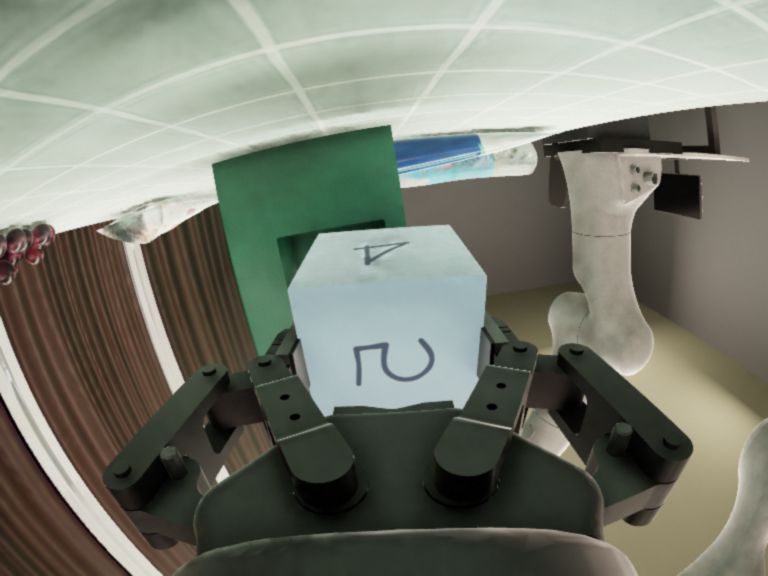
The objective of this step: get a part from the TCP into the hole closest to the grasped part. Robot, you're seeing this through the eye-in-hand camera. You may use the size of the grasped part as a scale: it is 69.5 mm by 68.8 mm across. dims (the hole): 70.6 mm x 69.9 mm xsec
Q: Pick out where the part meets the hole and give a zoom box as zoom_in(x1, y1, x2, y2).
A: zoom_in(190, 100, 510, 420)
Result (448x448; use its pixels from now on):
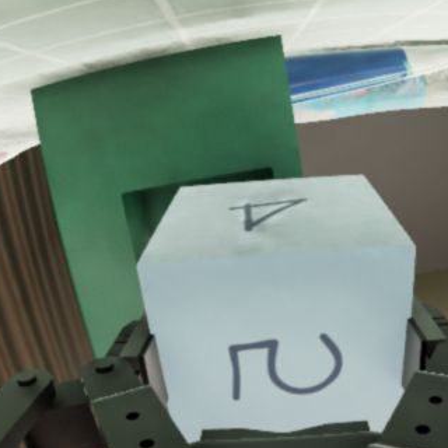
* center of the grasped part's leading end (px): (277, 263)
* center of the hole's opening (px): (208, 253)
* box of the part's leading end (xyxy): [179, 173, 363, 340]
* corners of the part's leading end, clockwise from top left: (179, 186), (363, 173), (362, 330), (202, 340)
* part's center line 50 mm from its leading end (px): (281, 330)
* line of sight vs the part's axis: 24.5°
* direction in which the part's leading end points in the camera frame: [-0.01, -0.41, 0.91]
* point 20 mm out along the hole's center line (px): (203, 266)
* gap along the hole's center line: 33 mm
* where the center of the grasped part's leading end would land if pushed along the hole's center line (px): (275, 242)
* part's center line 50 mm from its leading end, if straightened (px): (281, 311)

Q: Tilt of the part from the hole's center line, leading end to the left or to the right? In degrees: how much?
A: left, 1.4°

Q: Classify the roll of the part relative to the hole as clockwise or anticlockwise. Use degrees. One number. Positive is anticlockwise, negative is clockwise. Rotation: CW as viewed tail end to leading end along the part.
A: -4.9

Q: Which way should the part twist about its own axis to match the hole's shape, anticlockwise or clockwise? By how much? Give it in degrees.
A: anticlockwise, 4.9°

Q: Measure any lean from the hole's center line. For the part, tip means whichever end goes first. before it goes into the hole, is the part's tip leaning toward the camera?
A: yes

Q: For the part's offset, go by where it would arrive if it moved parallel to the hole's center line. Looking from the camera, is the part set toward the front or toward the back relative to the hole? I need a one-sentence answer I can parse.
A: It is set toward the front.

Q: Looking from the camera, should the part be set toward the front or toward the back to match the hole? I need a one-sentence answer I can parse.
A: It should be set toward the back.
